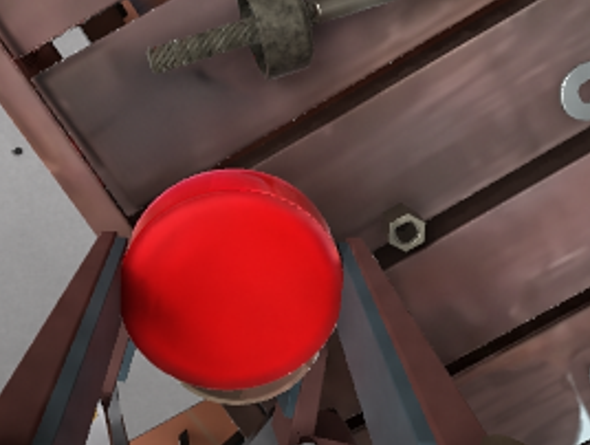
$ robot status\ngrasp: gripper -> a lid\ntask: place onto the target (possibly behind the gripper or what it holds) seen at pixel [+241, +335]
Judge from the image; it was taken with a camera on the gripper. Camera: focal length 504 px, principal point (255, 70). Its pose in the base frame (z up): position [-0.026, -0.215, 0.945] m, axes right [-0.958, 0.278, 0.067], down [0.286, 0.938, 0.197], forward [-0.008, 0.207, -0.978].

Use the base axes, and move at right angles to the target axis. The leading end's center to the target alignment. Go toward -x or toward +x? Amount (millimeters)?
6.0 mm +x
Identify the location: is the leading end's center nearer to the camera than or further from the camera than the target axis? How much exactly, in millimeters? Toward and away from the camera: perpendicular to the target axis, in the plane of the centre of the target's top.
31.6 mm nearer
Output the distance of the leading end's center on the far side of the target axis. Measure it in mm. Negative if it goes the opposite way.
-31.6
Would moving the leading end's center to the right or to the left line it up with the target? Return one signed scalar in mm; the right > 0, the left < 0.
1.8
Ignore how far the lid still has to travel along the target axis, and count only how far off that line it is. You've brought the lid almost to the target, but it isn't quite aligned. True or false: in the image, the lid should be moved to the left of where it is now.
False
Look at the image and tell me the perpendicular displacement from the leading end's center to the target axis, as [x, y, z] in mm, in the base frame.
[6.0, 31.1, 0.0]
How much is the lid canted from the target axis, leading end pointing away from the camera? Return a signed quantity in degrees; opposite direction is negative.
-0.6
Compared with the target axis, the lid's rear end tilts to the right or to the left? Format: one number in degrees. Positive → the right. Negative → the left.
-0.4
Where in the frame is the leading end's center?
(231, 265)
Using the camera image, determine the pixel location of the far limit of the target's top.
(244, 405)
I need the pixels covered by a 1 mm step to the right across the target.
3.3
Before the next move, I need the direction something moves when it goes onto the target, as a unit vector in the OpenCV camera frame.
[-0.07, -0.20, 0.98]
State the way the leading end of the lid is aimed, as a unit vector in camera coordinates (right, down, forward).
[-0.06, -0.21, 0.98]
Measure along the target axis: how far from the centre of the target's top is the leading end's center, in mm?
12.3 mm
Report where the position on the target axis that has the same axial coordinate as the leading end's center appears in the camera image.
(243, 365)
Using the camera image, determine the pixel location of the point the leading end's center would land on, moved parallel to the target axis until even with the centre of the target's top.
(230, 241)
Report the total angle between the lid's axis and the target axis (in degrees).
0.7
